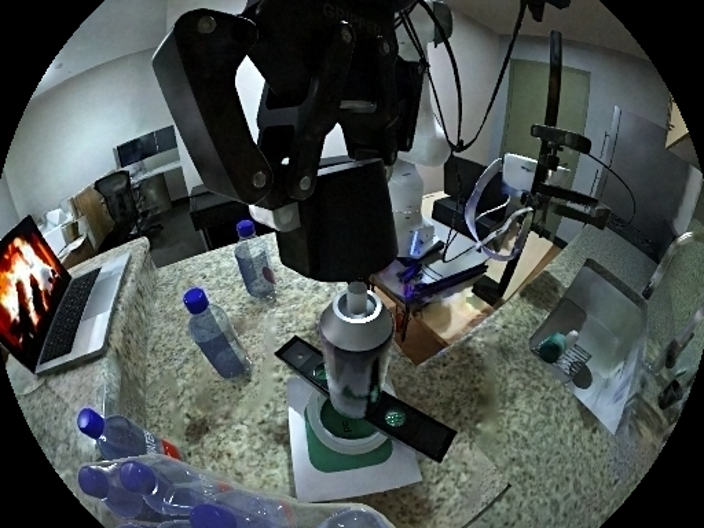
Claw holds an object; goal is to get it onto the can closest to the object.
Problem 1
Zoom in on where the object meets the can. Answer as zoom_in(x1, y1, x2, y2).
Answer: zoom_in(280, 180, 420, 320)
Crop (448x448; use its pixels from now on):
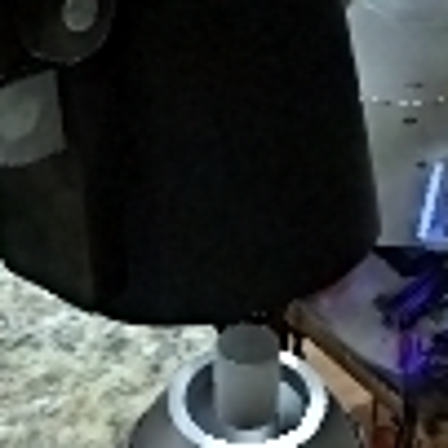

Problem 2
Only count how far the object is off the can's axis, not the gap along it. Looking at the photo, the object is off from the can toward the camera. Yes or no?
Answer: No

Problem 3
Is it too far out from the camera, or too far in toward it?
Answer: Too far out from the camera, 2.8 mm.

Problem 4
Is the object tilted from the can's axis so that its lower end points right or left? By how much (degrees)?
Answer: 12 deg right

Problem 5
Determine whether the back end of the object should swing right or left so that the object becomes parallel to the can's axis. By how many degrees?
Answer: 12 deg right

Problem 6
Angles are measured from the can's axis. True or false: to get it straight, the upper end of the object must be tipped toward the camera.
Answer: True
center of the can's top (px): (247, 342)
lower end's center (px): (227, 245)
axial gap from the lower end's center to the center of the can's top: 19.1 mm
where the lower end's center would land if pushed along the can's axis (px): (228, 331)
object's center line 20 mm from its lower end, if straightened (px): (226, 139)
